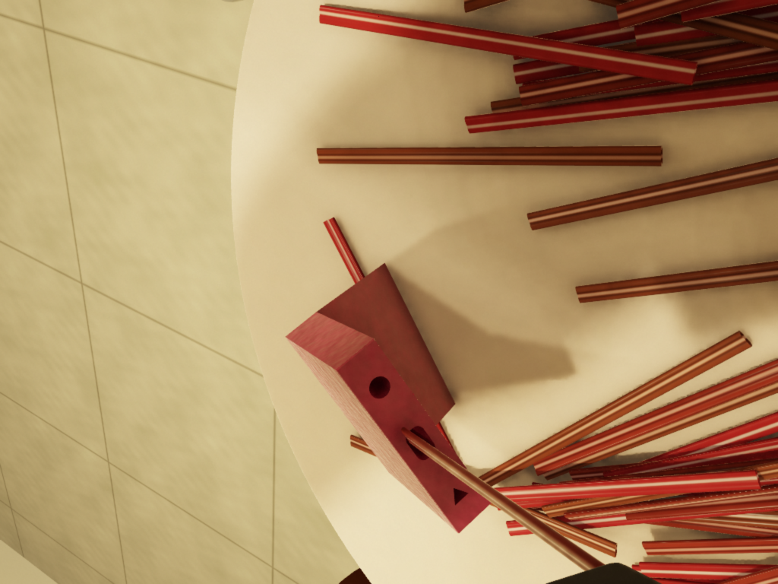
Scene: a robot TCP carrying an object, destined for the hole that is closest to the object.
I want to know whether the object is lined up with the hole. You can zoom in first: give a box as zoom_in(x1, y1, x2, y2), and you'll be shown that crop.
zoom_in(360, 380, 470, 490)
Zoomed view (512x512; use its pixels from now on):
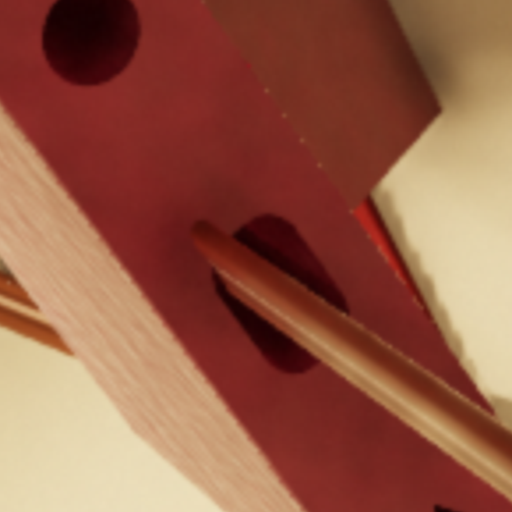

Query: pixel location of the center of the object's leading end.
(223, 260)

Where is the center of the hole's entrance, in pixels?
(281, 294)

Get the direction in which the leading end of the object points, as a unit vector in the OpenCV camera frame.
[-0.29, -0.04, 0.96]

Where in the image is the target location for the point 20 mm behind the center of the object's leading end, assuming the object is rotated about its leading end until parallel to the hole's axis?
(365, 361)

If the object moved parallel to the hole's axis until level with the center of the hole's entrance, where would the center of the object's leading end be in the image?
(217, 255)

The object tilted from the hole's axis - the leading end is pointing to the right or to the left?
right

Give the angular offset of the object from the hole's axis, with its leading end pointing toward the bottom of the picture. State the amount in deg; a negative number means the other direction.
4

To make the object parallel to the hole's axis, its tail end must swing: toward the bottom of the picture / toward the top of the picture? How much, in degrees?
down, 4°

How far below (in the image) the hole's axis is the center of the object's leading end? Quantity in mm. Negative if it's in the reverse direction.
-3

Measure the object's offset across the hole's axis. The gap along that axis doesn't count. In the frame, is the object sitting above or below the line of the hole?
Above

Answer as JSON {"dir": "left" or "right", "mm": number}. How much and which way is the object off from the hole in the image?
{"dir": "left", "mm": 4}

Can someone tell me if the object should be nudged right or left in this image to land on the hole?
It should be nudged right.

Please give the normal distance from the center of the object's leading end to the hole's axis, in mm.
5 mm

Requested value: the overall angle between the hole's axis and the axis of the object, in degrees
6°
